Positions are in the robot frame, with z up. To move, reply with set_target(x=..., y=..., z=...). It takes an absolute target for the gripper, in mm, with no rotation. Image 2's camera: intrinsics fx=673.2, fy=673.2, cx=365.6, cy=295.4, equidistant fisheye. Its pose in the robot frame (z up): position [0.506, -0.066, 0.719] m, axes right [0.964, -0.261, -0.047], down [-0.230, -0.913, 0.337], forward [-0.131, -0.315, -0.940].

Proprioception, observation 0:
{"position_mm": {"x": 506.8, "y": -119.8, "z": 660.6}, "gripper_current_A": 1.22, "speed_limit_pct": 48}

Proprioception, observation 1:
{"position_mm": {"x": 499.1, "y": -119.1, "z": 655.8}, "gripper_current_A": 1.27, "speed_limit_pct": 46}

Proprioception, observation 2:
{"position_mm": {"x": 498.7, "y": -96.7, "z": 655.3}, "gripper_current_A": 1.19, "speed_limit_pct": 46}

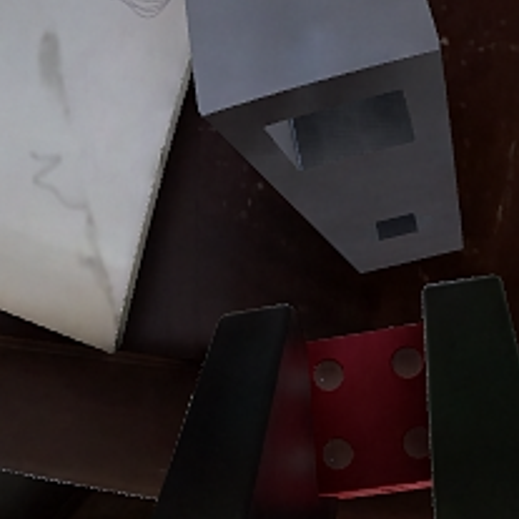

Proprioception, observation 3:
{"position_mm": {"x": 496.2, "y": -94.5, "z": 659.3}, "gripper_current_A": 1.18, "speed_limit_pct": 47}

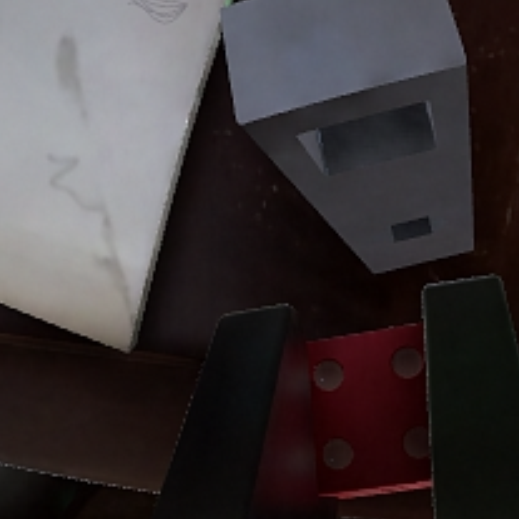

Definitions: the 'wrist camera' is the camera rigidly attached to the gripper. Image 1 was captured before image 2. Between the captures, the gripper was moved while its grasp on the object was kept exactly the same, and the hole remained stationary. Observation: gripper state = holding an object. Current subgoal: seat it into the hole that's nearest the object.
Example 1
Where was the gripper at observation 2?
{"x": 498.7, "y": -96.7, "z": 655.3}
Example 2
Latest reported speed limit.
47%
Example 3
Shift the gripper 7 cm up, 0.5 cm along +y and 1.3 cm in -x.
set_target(x=483.2, y=-89.5, z=729.3)
